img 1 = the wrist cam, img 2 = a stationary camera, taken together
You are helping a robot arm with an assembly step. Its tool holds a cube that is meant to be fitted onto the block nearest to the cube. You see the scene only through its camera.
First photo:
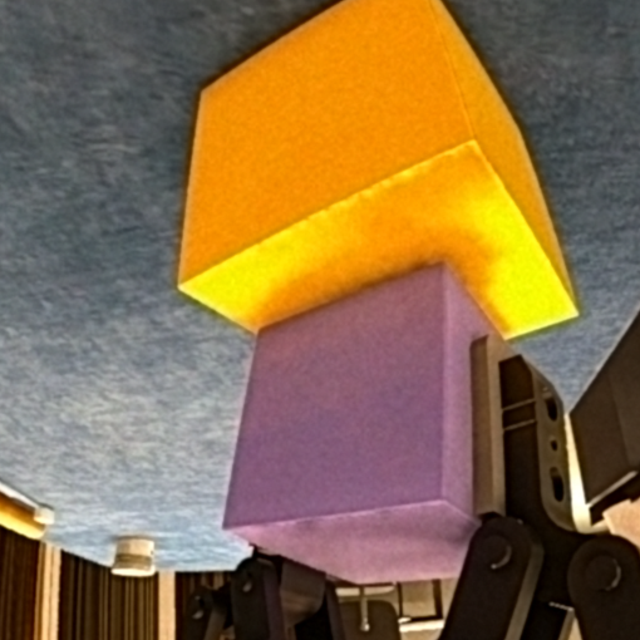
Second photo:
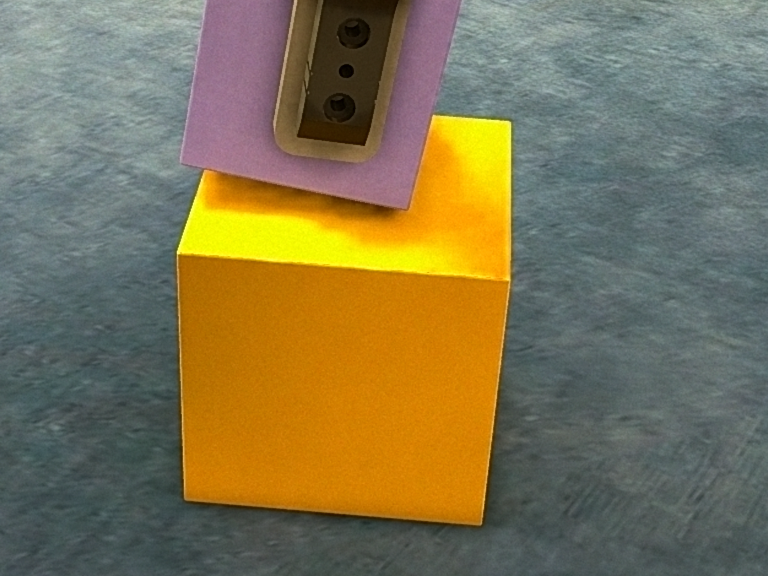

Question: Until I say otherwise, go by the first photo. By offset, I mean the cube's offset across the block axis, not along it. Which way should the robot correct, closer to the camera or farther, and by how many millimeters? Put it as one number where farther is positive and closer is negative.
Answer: -14.7 mm
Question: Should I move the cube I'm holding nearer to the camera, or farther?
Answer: I should move it nearer.
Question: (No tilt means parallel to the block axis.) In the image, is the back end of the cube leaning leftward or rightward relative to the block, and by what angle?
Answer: Leftward, 8°
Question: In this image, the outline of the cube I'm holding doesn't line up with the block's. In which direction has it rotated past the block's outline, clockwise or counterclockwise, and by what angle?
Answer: Counterclockwise, 2°.
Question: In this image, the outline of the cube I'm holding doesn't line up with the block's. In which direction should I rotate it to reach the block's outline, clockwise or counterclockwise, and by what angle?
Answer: Clockwise, 2°.
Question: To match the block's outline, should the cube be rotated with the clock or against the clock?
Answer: with
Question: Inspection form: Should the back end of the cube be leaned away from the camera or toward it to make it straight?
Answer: The back end should be leaned 6° away from the camera.
